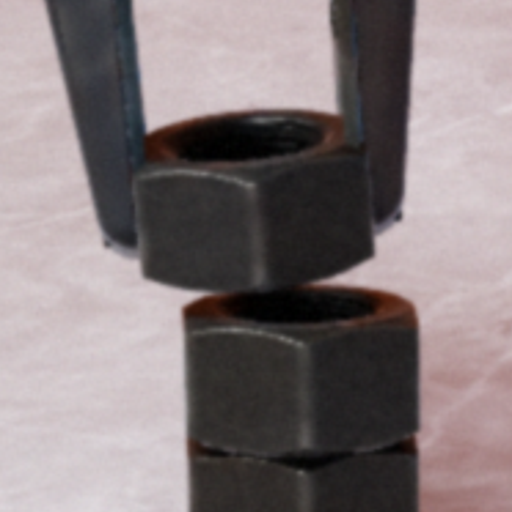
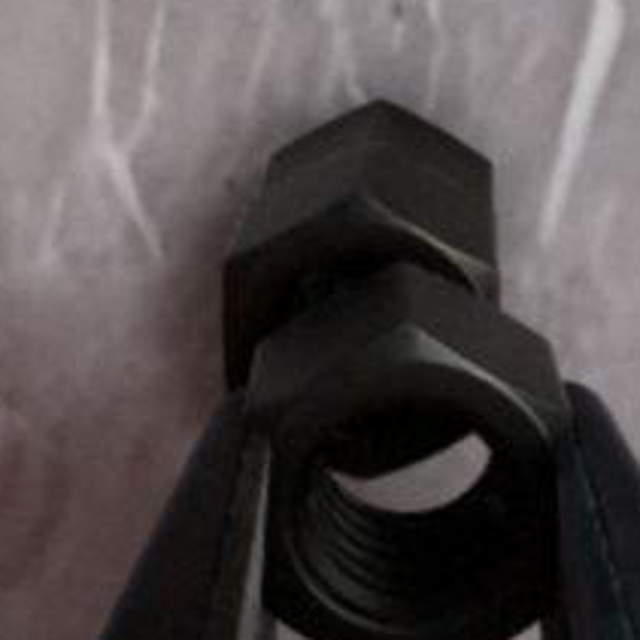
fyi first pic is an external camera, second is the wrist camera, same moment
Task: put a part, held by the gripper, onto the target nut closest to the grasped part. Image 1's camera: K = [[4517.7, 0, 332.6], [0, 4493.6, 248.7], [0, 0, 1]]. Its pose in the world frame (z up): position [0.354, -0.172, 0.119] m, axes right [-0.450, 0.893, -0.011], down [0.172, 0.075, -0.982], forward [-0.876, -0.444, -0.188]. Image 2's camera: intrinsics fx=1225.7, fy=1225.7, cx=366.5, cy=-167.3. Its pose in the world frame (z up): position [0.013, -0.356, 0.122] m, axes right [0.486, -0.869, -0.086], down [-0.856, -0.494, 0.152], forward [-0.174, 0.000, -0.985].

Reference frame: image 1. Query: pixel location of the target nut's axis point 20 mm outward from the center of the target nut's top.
(296, 111)
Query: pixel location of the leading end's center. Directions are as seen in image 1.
(256, 260)
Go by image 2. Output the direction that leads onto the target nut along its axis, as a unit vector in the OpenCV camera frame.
[0.09, -0.15, 0.98]
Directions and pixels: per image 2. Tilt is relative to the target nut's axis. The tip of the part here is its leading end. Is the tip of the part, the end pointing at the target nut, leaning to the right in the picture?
No
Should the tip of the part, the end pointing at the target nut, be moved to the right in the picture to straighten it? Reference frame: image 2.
Yes
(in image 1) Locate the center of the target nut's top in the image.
(299, 306)
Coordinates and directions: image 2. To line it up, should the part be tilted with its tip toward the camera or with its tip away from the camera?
Tilt it 6° with its tip toward the camera.
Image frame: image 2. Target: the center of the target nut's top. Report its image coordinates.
(358, 346)
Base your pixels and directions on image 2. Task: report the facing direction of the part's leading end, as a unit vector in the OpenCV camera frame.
[0.01, -0.06, 1.00]
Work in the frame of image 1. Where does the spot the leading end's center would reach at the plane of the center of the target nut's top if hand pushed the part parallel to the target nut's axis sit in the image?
(257, 300)
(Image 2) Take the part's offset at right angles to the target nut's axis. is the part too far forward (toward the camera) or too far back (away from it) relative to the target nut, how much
too far back, 3 mm
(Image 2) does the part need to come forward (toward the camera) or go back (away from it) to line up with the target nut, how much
forward, 3 mm
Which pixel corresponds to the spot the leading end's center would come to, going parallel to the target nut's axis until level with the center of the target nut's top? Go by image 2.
(407, 387)
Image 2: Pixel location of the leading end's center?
(405, 417)
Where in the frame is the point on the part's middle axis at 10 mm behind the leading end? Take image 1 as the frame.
(248, 165)
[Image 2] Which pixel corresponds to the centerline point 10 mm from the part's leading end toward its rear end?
(407, 491)
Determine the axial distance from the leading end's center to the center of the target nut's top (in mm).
4
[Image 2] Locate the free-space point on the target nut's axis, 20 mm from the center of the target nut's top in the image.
(331, 512)
